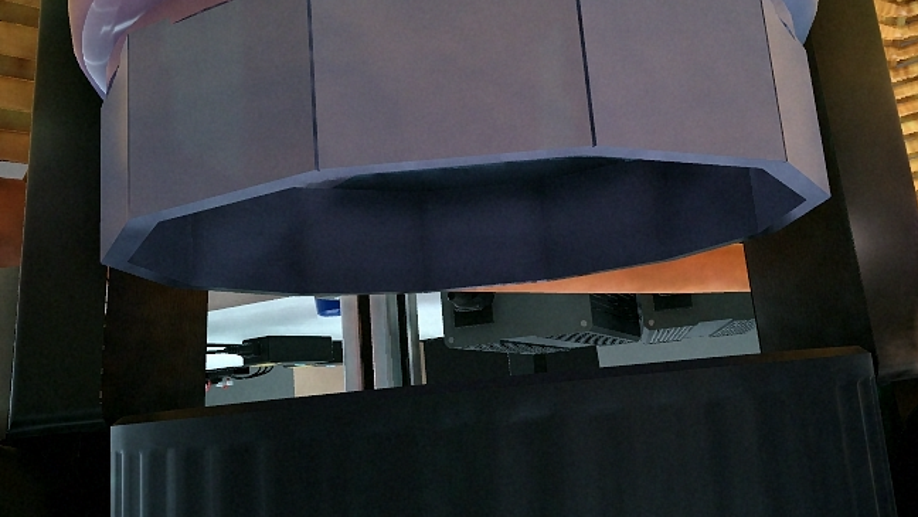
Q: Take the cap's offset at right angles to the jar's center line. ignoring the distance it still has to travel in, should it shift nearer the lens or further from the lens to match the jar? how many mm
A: nearer the lens, 7.9 mm

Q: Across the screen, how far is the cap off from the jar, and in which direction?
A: 0.7 mm to the right

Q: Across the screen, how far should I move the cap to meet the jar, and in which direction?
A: 0.7 mm to the left

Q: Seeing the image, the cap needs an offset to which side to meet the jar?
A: The left
